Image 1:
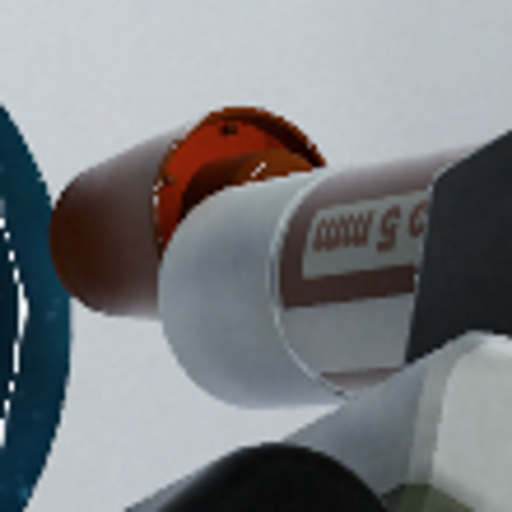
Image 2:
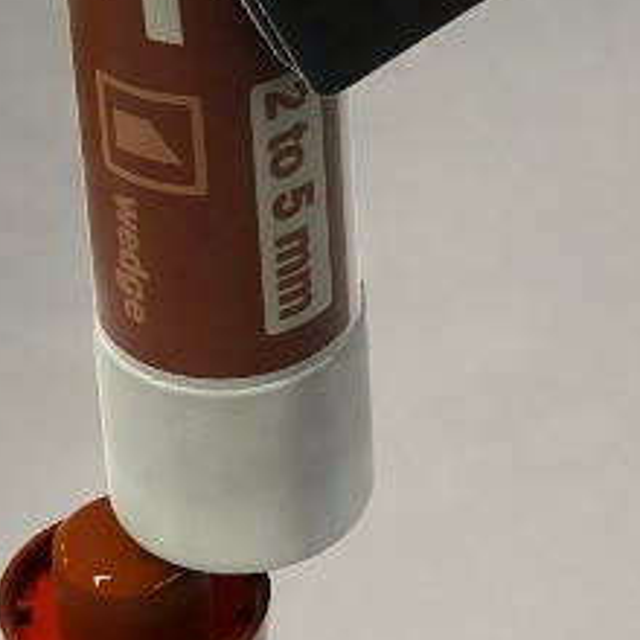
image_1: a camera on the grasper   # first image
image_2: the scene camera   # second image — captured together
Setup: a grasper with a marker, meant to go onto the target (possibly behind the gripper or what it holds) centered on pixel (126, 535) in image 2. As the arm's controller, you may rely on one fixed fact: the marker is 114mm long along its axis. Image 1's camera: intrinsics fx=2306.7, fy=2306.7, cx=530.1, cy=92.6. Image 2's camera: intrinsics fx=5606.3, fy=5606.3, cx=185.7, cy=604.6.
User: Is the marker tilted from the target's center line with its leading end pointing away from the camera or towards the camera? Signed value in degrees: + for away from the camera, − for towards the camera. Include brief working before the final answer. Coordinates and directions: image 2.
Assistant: Leading end at [242, 484]
30 mm back along its center line: [216, 142]
If it were straight, that would be at [211, 139]
The difference has a component of 3.2 px towards the camera
At about 9.78 px/mm, that's 3.2 / 9.78 = 0.3 mm
Its back end leans asin(0.3 / 30) = 1° that way, so its leading end points away from the camera
Answer: 1

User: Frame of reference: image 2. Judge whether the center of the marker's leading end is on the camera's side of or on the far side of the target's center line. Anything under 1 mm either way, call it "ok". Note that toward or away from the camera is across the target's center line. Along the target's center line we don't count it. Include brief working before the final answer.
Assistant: Image 2: leading end at [242, 484], target at [126, 535]
Image 1: leading end at [254, 297], target at [286, 210]
Let g be the gap along the axis, d the offset away from image 2's camera, and s the offset to the right in image 2
s ≈ 8.1 mm
In image 2 it looks 2.6 mm out along the axis: 0.74 g + 0.68 d - 0.01 s = 2.6
In image 1 it looks 6.5 mm across the axis (down is positive): 0.84 d + 0.55 s = 6.5
Solving: g = 1.4 mm, d = 2.4 mm
Answer: Far side

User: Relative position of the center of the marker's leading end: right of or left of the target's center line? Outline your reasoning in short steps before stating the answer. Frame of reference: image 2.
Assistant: Leading end at [242, 484], target at [126, 535]
Gap along the axis ≈ 1.4 mm
Pushed straight on, it lands at [243, 499]
Its miss has a component of 119.5 px right
Scale that way ≈ 14.73 px/mm
Offset = 119.5 / 14.73 = 8.1 mm
Answer: Right
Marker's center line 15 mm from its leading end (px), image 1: [359, 283]
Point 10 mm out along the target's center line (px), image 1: [356, 197]
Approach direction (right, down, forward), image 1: [-0.64, 0.14, 0.76]
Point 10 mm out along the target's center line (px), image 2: [114, 425]
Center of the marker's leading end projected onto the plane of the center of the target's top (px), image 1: [244, 298]
